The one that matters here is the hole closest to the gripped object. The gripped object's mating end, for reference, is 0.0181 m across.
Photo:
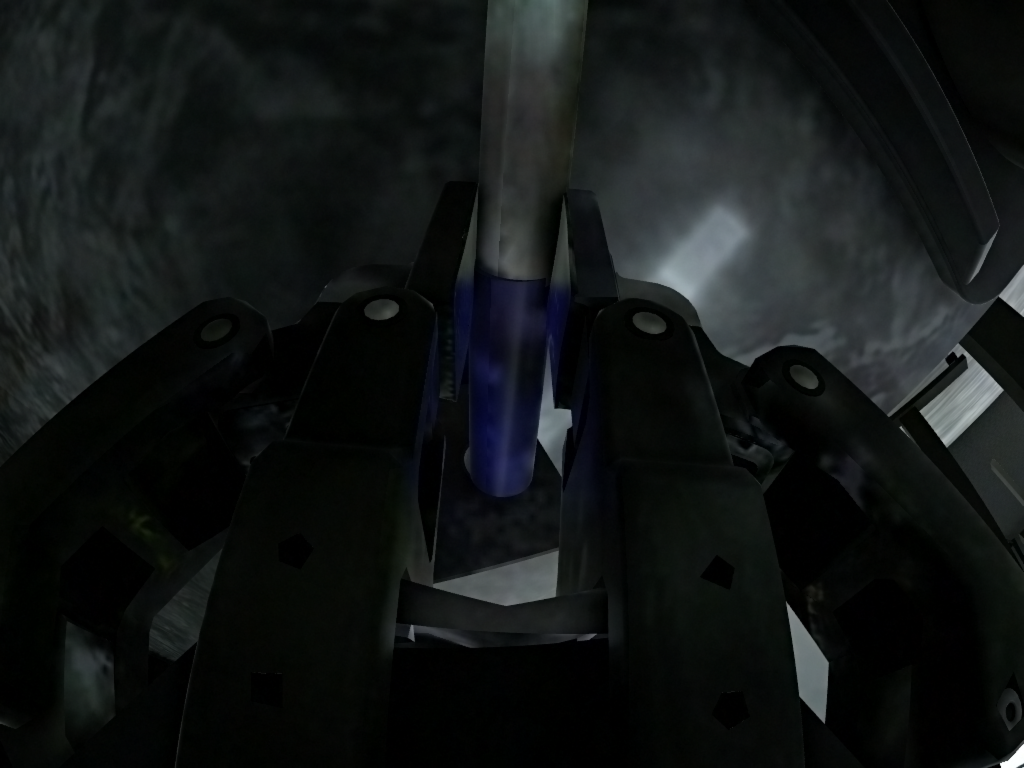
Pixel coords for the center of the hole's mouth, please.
[498, 462]
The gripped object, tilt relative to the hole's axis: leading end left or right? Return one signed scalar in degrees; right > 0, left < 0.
9
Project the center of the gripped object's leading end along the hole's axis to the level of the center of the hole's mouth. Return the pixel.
[496, 489]
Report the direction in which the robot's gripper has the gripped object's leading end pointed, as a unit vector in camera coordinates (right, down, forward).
[-0.03, 0.78, 0.62]
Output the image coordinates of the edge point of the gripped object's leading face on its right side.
[533, 478]
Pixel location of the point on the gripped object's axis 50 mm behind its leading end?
[505, 318]
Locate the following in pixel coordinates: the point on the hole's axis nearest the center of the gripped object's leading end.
[502, 445]
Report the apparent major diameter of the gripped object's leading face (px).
63 px
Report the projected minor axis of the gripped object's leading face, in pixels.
48 px
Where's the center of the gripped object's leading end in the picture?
[501, 473]
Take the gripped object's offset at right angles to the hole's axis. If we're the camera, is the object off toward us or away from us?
toward us
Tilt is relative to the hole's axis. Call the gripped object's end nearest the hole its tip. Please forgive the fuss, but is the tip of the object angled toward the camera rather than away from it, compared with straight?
No
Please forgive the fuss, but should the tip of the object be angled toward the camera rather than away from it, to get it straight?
Yes
